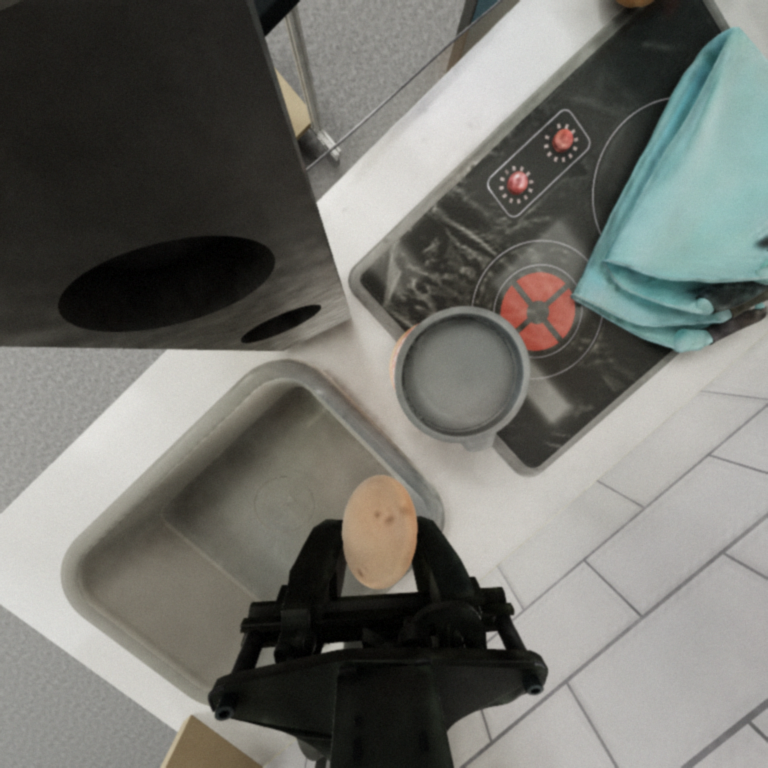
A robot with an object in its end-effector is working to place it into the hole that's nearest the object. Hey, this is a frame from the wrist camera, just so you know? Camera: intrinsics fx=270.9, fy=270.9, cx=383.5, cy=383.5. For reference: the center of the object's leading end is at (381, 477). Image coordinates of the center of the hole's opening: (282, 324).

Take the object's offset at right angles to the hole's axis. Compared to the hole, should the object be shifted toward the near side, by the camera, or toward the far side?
Toward the near side, 10.3 mm.
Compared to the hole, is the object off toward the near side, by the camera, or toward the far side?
Toward the far side, 10.3 mm.
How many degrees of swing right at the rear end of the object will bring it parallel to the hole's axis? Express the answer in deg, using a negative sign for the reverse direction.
27.0
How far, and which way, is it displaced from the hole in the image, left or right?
6.9 mm right
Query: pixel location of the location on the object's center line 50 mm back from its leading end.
(378, 570)
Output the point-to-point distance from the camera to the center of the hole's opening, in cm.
11.7 cm
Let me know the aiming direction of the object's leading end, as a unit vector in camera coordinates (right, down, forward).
[0.04, -0.99, -0.15]
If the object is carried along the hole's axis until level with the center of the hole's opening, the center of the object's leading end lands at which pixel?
(300, 322)
